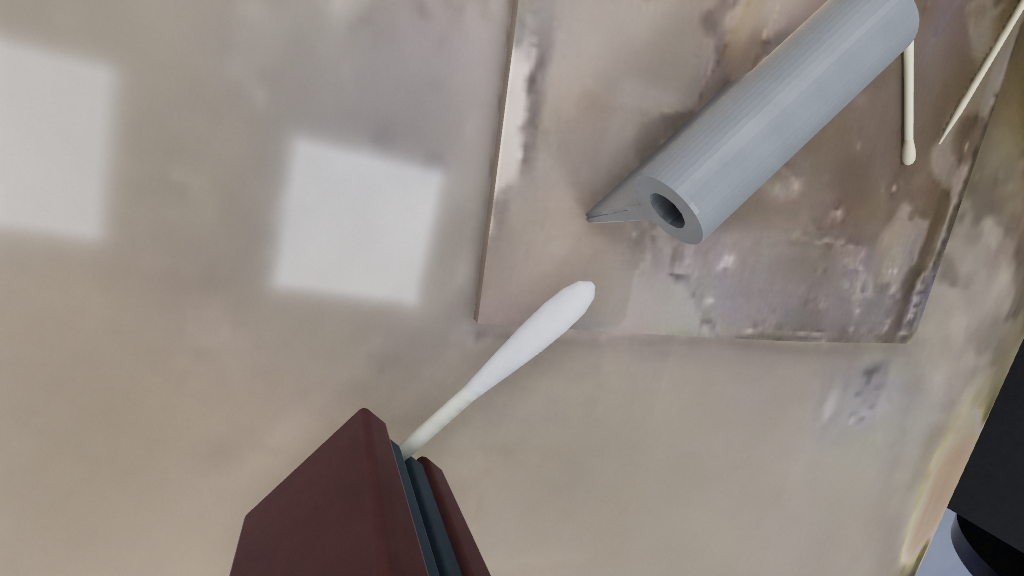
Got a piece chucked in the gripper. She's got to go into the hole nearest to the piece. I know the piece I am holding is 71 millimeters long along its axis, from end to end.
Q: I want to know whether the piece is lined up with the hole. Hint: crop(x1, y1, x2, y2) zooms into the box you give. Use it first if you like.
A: crop(410, 140, 780, 510)
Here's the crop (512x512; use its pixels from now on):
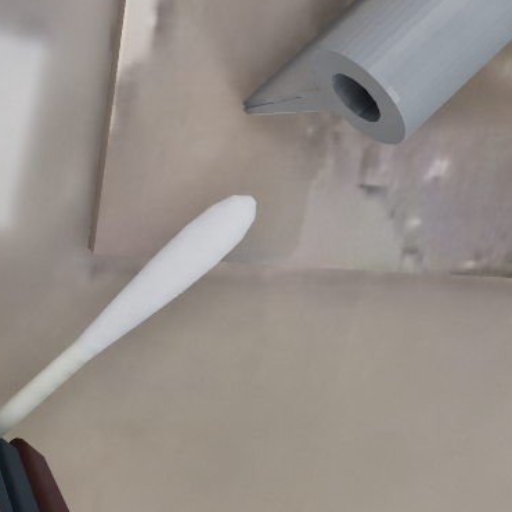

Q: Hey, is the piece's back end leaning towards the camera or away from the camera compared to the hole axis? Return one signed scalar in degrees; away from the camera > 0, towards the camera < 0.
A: 2.3

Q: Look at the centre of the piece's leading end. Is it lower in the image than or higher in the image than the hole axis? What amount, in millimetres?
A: 0 mm

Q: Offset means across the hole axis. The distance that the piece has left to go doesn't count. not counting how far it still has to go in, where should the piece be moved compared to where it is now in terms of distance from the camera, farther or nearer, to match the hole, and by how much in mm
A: nearer, 2 mm

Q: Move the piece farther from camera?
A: No
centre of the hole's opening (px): (355, 98)
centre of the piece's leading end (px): (253, 199)
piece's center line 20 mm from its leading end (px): (101, 333)
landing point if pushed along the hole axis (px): (351, 106)
